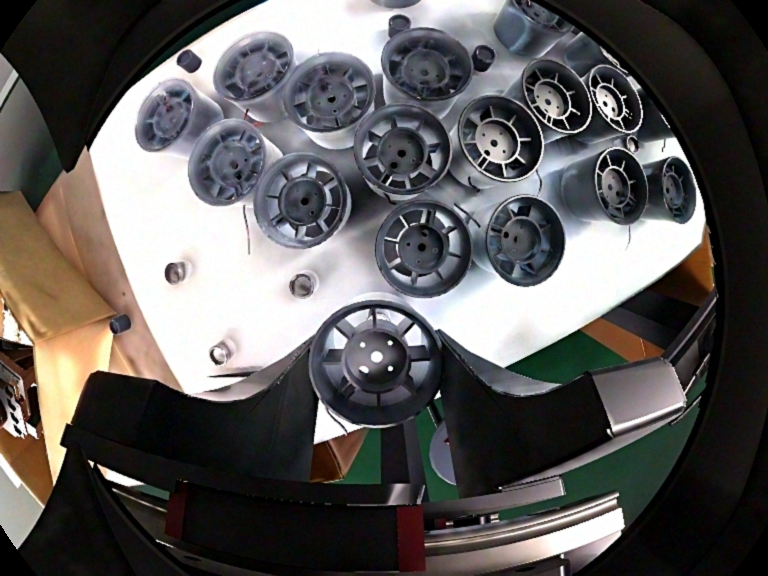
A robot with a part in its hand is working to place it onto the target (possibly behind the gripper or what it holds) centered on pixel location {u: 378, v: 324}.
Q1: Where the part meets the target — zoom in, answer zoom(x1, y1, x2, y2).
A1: zoom(280, 260, 450, 430)
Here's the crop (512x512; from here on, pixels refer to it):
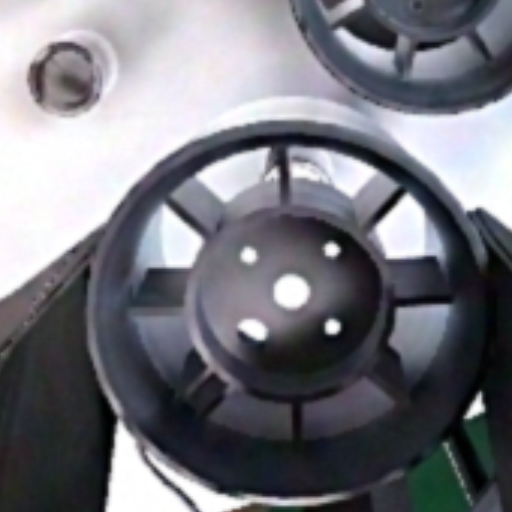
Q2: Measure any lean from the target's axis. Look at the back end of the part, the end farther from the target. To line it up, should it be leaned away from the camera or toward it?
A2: Away
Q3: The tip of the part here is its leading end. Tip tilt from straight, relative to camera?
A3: 6° away from the camera.
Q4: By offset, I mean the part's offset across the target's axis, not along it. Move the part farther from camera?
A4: Yes
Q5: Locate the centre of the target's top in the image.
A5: (295, 195)
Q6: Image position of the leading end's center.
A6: (293, 235)
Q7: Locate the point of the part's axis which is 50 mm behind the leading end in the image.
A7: (289, 328)
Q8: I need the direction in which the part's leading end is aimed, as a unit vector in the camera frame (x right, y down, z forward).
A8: [-0.01, -0.09, 1.00]
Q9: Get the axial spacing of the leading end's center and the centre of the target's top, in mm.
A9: 41 mm
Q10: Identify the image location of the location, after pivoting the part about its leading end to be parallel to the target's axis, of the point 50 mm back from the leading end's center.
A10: (290, 363)
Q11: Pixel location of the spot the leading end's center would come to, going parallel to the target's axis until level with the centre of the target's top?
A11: (294, 171)
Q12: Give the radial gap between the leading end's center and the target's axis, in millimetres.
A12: 6 mm
